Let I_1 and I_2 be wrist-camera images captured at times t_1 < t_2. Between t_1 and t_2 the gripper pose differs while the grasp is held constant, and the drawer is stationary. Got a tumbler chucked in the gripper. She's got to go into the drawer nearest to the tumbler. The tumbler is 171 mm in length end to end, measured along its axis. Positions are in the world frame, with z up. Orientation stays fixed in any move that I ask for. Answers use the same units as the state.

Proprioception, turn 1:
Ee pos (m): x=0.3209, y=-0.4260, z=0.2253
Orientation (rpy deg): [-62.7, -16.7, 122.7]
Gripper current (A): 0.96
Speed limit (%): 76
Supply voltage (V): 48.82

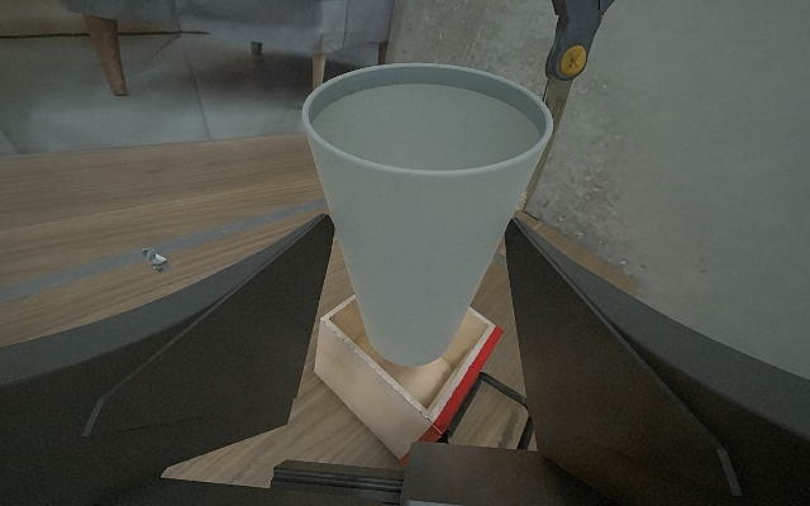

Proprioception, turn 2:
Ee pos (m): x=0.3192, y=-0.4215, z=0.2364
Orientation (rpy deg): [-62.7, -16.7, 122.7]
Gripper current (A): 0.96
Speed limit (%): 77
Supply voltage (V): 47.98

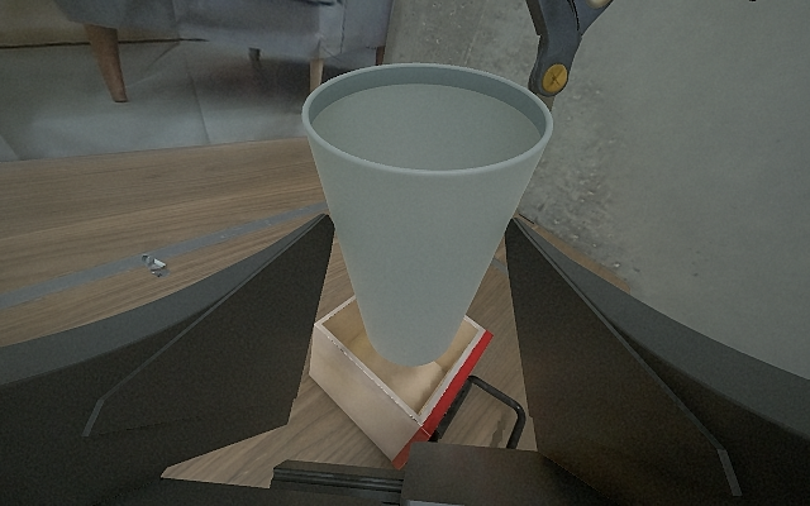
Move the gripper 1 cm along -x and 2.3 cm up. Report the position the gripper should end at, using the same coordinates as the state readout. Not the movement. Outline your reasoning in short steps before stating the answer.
Now at x=0.3192, y=-0.4215, z=0.2364
Move by x=-0.0100, y=0.0000, z=0.0230
x: 0.3192 - 0.0100 = 0.3092
y: -0.4215 + 0.0000 = -0.4215
z: 0.2364 + 0.0230 = 0.2594
Answer: x=0.3092, y=-0.4215, z=0.2594

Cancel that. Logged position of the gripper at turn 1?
x=0.3209, y=-0.4260, z=0.2253

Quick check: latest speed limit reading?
77%
